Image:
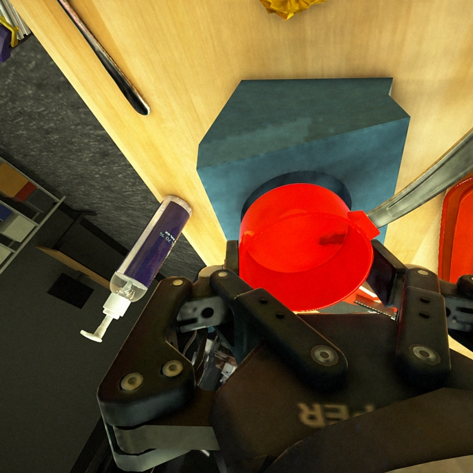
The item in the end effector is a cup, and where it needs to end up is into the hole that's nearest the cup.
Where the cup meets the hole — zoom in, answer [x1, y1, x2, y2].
[160, 90, 400, 330]
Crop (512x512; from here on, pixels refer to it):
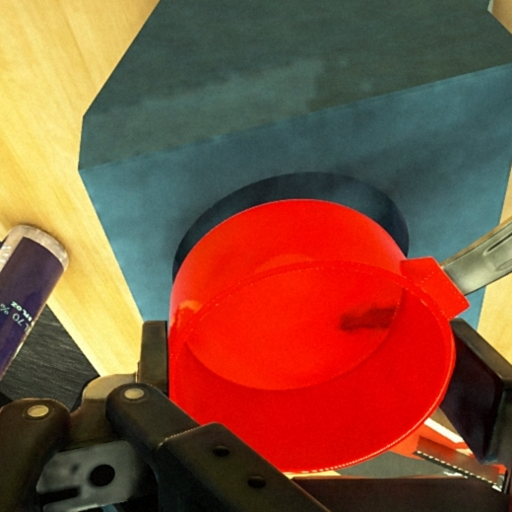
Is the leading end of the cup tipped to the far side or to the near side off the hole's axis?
Far side
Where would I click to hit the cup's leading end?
[286, 303]
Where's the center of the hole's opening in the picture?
[288, 270]
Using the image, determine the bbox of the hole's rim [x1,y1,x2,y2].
[172, 171, 409, 344]
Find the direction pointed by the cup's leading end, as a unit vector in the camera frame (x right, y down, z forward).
[0.02, -0.59, 0.81]
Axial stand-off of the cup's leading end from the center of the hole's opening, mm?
14.1 mm
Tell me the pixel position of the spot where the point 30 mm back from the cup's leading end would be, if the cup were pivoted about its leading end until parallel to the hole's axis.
[305, 384]
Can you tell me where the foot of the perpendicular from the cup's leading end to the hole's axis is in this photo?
[296, 302]
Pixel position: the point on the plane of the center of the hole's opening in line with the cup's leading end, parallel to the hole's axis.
[278, 271]
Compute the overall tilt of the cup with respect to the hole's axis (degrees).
12 degrees
